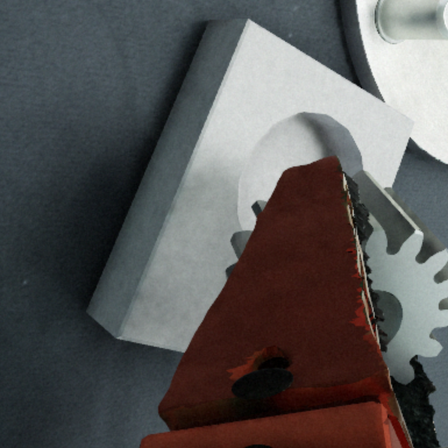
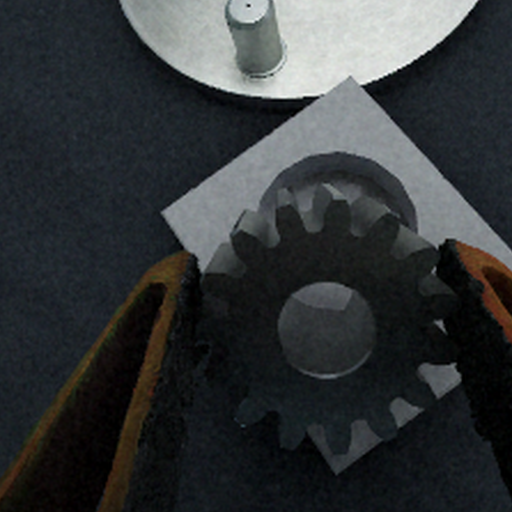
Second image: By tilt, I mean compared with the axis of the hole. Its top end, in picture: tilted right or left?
right
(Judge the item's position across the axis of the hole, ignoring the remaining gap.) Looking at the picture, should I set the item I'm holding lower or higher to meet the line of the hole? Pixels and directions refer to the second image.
higher
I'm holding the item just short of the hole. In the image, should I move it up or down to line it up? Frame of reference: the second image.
up
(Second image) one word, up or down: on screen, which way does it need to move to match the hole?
up
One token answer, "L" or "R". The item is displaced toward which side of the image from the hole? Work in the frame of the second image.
L
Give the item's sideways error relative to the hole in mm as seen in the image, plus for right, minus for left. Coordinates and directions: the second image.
-4.4 mm
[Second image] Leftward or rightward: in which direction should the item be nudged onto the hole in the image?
Rightward
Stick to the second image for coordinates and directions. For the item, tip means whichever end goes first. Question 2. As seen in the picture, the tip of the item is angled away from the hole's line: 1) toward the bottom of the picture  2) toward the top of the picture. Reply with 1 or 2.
2
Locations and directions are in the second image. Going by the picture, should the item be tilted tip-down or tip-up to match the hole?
tip-down
